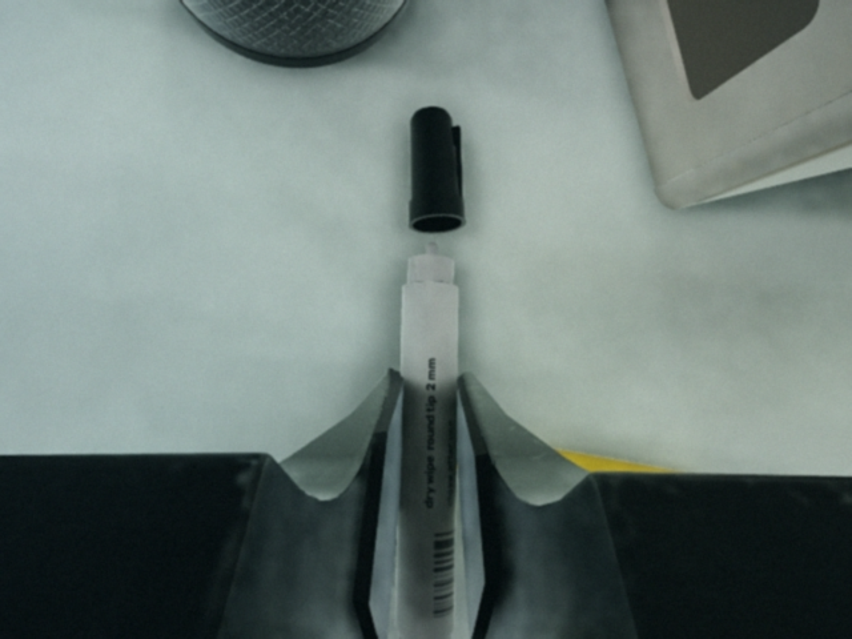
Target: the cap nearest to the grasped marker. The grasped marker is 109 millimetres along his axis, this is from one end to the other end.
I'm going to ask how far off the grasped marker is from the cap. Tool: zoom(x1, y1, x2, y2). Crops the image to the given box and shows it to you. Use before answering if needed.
zoom(280, 190, 540, 450)
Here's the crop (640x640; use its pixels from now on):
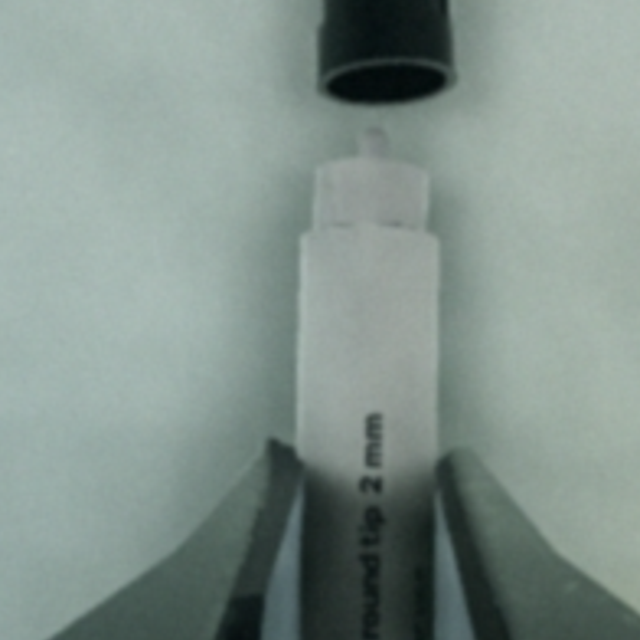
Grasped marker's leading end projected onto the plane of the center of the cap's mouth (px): (371, 85)
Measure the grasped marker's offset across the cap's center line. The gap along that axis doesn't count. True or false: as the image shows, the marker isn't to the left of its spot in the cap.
False
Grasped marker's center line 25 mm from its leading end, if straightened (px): (387, 344)
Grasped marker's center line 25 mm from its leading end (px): (371, 344)
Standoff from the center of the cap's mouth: 5 mm
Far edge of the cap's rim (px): (387, 103)
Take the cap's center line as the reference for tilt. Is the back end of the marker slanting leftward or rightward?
It slants leftward.
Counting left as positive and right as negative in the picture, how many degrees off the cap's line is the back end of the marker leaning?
4°
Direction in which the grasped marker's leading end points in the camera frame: [0.02, -0.99, 0.16]
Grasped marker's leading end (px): (374, 128)
